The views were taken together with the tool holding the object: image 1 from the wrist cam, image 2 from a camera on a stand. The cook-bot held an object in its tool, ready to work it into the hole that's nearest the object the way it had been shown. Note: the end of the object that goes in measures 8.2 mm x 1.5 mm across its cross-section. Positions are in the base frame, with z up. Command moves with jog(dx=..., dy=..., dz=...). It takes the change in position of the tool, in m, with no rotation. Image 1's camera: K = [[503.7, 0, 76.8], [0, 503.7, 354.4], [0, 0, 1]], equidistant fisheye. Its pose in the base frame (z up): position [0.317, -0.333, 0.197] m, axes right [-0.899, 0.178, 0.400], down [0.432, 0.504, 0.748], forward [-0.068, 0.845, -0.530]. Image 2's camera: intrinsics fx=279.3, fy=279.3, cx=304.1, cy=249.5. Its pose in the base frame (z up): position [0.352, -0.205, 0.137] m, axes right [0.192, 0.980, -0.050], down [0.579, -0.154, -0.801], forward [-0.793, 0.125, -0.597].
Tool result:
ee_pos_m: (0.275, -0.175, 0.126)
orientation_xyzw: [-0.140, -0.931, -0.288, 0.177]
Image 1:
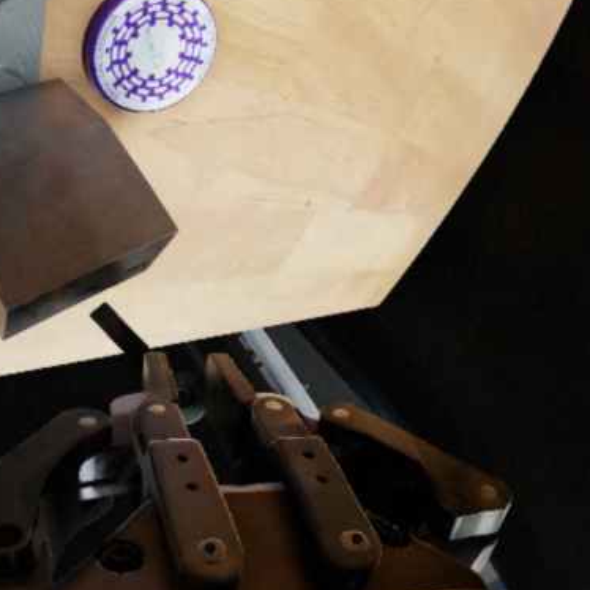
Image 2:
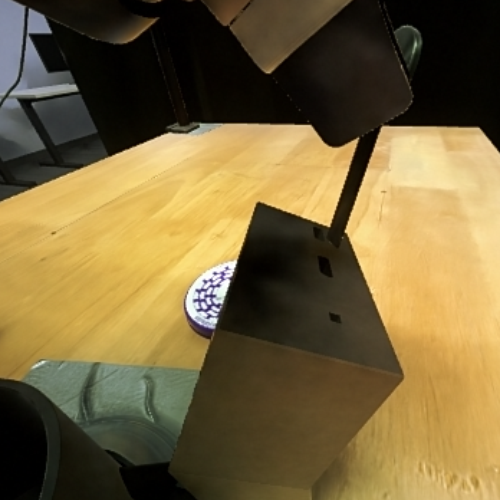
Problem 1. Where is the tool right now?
(0.275, -0.175, 0.126)
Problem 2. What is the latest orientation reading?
[-0.140, -0.931, -0.288, 0.177]
